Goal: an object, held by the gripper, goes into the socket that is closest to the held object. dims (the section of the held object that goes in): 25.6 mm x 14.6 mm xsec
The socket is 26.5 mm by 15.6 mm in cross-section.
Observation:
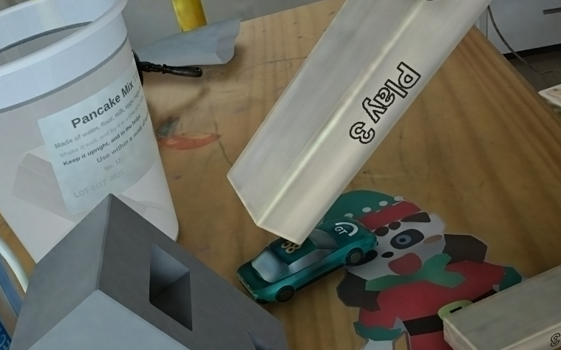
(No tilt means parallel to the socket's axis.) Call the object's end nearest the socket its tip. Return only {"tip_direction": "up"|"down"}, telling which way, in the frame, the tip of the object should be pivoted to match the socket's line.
{"tip_direction": "up"}
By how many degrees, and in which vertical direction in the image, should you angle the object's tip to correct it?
14° up
